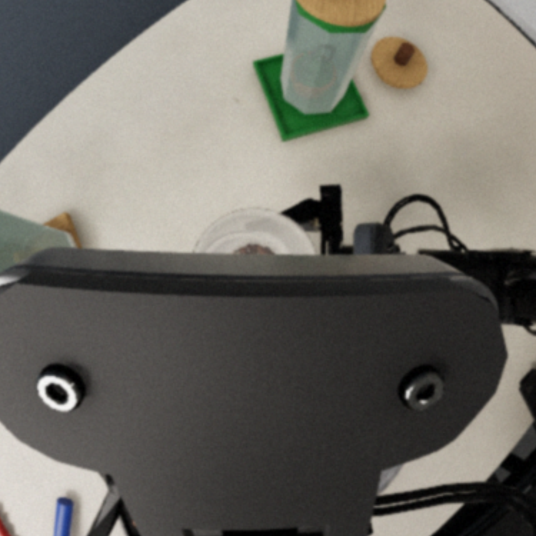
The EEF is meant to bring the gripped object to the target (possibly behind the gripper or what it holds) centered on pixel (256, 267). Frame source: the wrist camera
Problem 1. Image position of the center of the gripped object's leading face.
(241, 275)

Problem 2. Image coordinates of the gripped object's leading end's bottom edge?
(241, 318)

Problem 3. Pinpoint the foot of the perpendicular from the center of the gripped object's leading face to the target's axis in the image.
(257, 266)

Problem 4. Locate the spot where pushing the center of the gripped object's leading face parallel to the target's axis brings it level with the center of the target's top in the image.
(242, 276)

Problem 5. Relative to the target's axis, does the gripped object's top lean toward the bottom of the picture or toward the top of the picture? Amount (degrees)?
Hard to tell from this view: probably between 5.0° up and 66.0° down. I'd look again from closer, or from another side.

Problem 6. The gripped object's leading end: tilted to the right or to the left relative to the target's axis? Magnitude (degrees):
Can't tell exactly from this view: probably between 17.0° left and 54.0° right. A closer look or another angle would help.

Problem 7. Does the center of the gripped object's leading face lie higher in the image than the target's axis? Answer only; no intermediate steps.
No

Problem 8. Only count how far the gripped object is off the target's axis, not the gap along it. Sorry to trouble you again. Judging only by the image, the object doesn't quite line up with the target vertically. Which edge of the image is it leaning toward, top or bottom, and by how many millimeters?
Bottom, 4.6 mm
